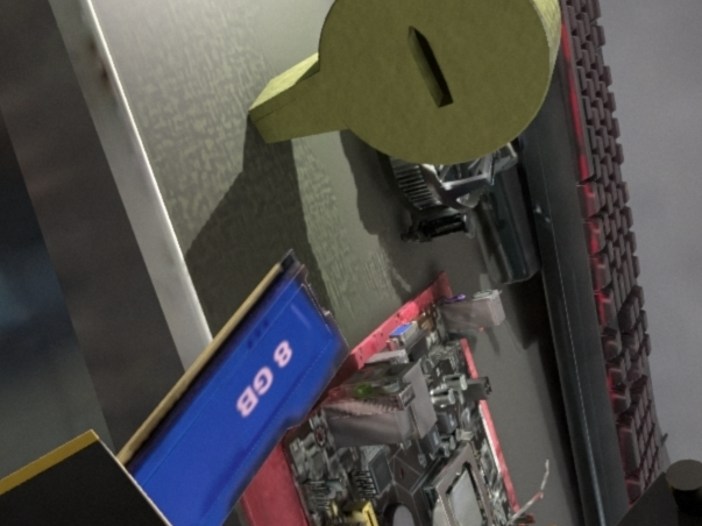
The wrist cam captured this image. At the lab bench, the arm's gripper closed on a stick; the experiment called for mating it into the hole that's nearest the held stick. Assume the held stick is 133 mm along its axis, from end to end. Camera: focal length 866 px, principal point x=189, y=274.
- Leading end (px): x=317, y=299
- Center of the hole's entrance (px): x=428, y=66
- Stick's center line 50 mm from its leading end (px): x=213, y=437
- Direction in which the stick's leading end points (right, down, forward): [0.55, -0.60, 0.57]

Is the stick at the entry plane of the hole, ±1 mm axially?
No
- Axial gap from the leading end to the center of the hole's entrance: 137 mm
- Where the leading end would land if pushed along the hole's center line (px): x=428, y=66
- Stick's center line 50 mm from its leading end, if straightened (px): x=249, y=442
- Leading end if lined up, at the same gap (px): x=318, y=300

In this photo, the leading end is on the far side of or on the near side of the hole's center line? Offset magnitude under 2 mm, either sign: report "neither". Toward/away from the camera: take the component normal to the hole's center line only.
neither

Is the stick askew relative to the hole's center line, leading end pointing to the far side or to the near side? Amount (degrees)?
Near side, 7 deg

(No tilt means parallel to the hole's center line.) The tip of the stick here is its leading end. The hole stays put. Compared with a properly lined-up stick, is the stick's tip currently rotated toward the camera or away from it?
The tip is rotated 7° toward the camera.
